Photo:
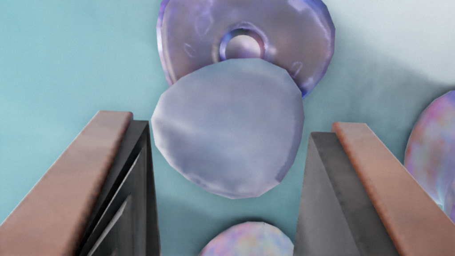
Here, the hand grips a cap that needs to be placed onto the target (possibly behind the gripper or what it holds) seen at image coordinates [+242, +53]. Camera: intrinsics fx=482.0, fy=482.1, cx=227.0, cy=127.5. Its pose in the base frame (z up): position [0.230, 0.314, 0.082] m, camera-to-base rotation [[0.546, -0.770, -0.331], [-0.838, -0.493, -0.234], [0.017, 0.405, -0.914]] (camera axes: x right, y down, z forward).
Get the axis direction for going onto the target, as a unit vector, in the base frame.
[0.00, 0.00, -1.00]
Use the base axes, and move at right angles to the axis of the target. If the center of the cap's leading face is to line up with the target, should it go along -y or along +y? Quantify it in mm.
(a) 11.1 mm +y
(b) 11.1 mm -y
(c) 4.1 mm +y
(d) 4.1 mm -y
c
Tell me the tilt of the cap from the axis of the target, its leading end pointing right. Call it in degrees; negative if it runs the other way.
0
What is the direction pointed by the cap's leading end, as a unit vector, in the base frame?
[-0.03, -0.01, -1.00]
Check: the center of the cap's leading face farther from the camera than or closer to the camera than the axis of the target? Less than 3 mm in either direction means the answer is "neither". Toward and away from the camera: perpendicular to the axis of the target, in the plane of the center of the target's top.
farther
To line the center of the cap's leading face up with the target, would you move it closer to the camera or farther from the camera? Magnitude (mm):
9.5 mm closer
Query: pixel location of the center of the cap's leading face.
[231, 128]
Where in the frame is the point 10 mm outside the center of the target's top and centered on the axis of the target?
[246, 77]
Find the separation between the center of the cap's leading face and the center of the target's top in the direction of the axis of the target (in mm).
1.9
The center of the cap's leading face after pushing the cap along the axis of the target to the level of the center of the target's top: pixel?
[231, 122]
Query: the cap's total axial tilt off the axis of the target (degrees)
2
